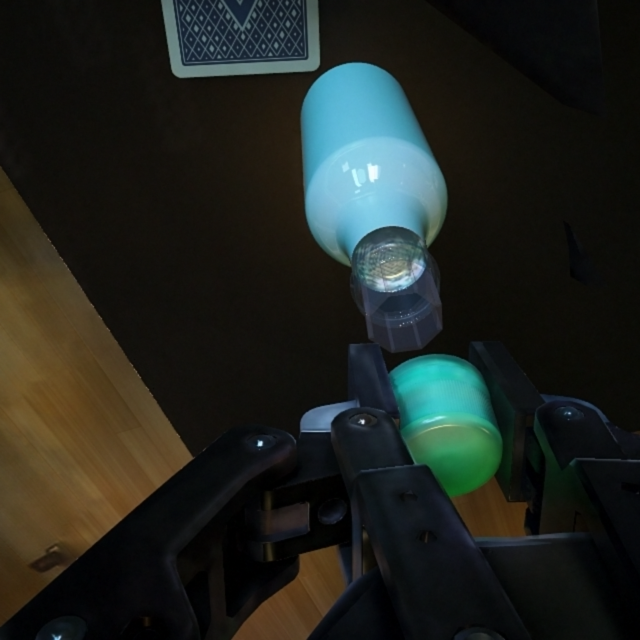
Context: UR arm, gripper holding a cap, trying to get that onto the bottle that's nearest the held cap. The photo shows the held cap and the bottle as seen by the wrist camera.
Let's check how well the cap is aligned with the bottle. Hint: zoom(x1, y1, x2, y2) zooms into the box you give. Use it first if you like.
zoom(240, 250, 520, 530)
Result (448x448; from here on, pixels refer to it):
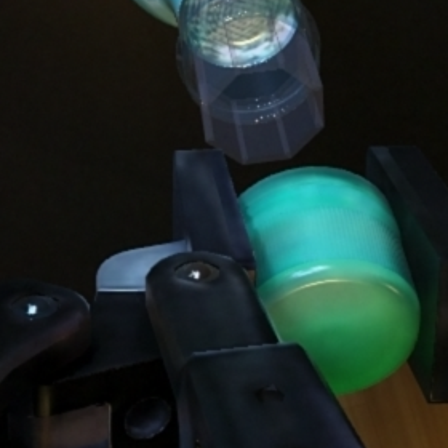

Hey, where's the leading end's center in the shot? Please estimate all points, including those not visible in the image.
x=305, y=235

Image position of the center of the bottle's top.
x=263, y=114

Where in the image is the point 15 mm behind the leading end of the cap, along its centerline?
x=323, y=308

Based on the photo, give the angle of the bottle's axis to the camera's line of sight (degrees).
36

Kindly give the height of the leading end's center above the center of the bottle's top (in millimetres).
24.1

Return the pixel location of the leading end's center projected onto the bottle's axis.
x=286, y=211

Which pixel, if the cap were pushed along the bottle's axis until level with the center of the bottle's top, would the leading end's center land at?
x=280, y=136

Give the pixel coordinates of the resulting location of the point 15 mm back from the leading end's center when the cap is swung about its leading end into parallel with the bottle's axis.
x=325, y=309

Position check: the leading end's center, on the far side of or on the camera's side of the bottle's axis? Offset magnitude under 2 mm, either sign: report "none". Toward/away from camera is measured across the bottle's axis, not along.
Far side

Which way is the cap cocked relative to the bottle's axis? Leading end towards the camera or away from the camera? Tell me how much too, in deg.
0°
